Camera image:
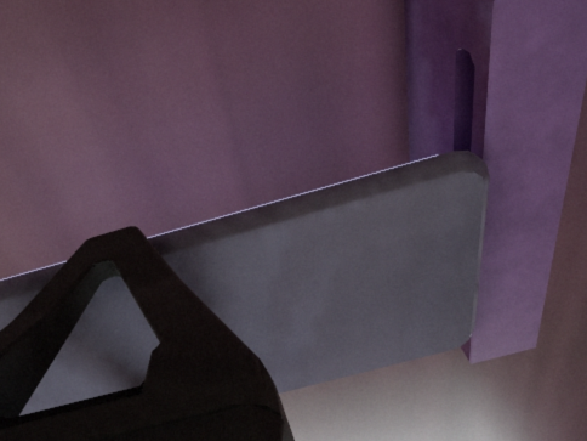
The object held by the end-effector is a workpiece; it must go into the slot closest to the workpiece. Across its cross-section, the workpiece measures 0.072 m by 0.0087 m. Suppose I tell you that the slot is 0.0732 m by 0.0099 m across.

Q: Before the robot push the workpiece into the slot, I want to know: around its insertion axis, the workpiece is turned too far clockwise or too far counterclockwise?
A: Too far clockwise
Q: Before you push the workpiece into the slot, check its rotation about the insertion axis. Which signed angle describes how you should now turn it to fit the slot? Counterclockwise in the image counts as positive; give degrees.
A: +2°
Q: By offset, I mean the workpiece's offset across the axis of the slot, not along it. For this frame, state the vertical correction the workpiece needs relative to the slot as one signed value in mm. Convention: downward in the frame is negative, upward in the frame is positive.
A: +22.0 mm
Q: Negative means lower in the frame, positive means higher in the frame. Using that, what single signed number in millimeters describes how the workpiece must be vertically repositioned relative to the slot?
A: +22.0 mm
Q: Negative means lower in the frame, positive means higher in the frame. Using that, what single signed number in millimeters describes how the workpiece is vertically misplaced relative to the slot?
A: -22.0 mm
